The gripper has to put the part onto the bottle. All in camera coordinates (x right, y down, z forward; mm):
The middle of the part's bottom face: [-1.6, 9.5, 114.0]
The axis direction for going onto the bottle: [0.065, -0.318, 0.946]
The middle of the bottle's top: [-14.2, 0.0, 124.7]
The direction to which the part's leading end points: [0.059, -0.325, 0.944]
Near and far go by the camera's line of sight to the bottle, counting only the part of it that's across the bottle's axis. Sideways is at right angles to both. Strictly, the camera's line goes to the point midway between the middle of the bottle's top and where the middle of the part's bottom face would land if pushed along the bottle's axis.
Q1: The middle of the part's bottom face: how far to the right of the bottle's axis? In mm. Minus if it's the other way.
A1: 14.6
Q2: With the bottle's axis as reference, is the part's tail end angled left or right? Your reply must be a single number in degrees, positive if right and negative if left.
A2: 0.5
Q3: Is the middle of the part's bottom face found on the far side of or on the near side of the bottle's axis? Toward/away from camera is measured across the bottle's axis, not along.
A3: far side
